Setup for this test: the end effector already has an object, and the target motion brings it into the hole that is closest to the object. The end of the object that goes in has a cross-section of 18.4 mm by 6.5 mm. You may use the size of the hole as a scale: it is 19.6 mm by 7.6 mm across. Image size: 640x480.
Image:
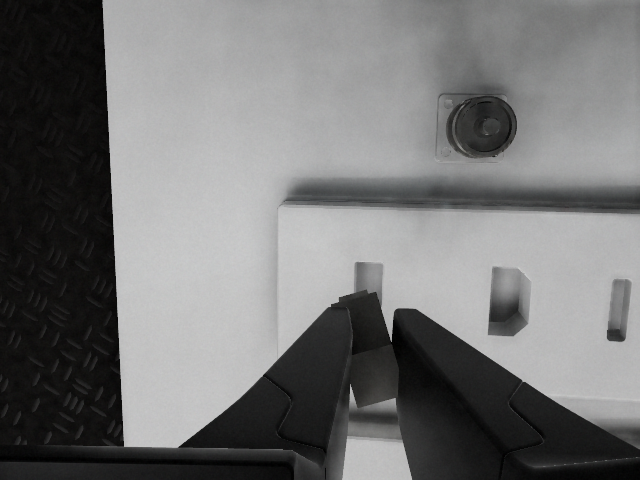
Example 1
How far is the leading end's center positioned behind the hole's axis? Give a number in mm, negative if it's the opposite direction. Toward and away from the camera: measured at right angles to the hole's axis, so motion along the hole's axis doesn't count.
0
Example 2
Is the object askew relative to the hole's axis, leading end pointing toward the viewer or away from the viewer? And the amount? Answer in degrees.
away, 2 degrees
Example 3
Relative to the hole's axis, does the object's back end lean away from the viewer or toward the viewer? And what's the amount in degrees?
toward, 2 degrees
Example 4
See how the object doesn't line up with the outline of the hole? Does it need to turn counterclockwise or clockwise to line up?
clockwise
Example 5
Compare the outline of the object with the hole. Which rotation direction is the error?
Counterclockwise
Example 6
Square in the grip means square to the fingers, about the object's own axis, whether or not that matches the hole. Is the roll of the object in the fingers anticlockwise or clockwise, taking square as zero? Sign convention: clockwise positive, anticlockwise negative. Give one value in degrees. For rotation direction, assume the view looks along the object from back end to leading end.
-17
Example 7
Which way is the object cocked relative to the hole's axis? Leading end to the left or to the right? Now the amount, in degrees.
left, 6 degrees
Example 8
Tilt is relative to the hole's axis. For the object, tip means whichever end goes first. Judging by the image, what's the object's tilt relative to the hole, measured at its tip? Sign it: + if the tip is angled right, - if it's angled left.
-6°
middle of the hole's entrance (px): [367, 297]
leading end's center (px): [364, 332]
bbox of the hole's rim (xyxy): [352, 261, 383, 332]
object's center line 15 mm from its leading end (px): [369, 355]
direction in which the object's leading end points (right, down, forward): [0.00, -0.14, 0.99]
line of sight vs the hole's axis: 16 degrees
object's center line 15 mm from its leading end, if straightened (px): [360, 357]
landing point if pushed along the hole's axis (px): [368, 297]
